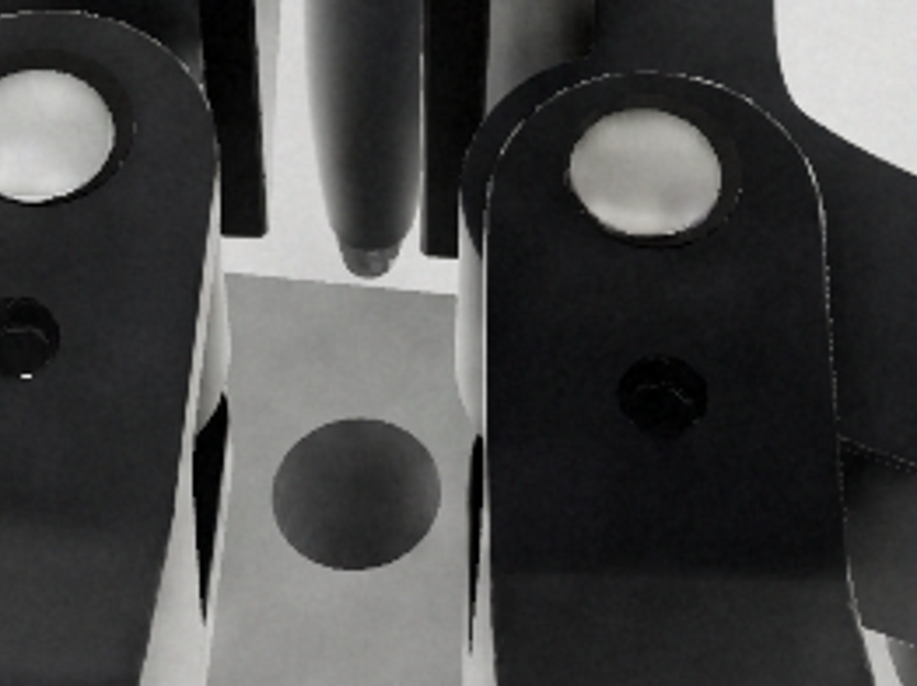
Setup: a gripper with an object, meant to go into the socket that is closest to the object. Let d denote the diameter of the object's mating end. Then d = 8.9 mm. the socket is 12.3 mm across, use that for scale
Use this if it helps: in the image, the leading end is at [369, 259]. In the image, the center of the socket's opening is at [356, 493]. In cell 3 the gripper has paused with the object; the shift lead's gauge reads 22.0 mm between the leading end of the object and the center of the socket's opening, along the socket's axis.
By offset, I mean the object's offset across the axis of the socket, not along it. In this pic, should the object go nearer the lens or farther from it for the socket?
Nearer

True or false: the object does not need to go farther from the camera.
True

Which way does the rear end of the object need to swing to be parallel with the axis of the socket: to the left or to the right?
left

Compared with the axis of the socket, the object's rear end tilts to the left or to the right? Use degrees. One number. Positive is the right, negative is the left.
5.1

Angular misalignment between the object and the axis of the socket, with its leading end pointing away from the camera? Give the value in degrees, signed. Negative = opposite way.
4.6

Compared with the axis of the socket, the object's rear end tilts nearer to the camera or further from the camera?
nearer
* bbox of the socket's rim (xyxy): [271, 418, 441, 570]
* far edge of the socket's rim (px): [343, 419]
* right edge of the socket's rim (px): [440, 478]
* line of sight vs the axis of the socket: 27.2°
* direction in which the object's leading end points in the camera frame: [-0.03, 0.45, 0.89]
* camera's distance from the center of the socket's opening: 21.8 cm
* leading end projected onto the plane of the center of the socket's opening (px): [393, 415]
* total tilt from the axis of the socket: 6.9°
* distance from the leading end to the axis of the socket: 6.8 mm
